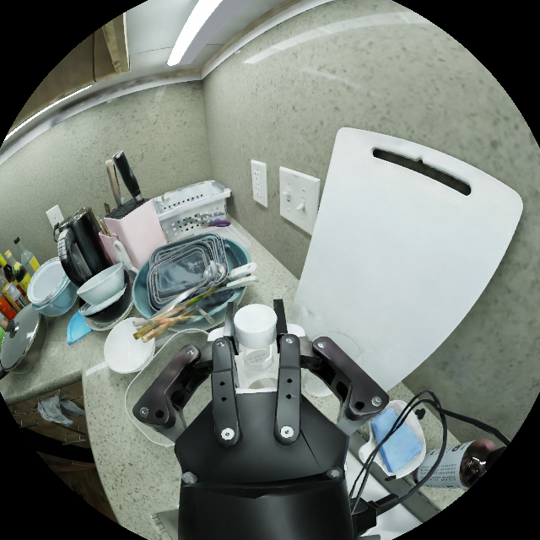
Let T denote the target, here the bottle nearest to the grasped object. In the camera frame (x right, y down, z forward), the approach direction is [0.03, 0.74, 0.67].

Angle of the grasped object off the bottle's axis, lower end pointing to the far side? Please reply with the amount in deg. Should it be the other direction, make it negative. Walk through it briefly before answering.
Lower end at [256, 333]
10 mm back along its center line: [255, 324]
If it were straight, that would be at [255, 326]
The difference has a component of 2.4 px to the far side
At about 1.18 px/mm, that's 2.4 / 1.18 = 2.0 mm
Its tail end leans asin(2.0 / 10) = 12° that way, so its lower end points to the near side
So: -12
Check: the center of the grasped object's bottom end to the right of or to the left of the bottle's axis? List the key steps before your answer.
Lower end at [256, 333], bottle at [257, 351]
Gap along the axis ≈ 17.2 mm
Pushed straight on, it lands at [258, 344]
Its miss has a component of 2.6 px right
Scale that way ≈ 1.25 px/mm
Offset = 2.6 / 1.25 = 2.1 mm
So: right
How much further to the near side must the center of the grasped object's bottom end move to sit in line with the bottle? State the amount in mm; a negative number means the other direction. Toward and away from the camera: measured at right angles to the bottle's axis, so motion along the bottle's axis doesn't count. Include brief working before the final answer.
Lower end at [256, 333], bottle at [257, 351]
Gap along the axis ≈ 17.2 mm
Pushed straight on, it lands at [258, 344]
Its miss has a component of 6.7 px to the far side
Scale that way ≈ 1.09 px/mm
Offset = 6.7 / 1.09 = 6.1 mm
So: +6.1
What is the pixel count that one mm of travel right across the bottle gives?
1.3
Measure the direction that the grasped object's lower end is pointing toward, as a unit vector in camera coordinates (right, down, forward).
[0.03, 0.87, 0.50]
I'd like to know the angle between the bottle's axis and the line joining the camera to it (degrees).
26
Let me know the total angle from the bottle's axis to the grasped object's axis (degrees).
12
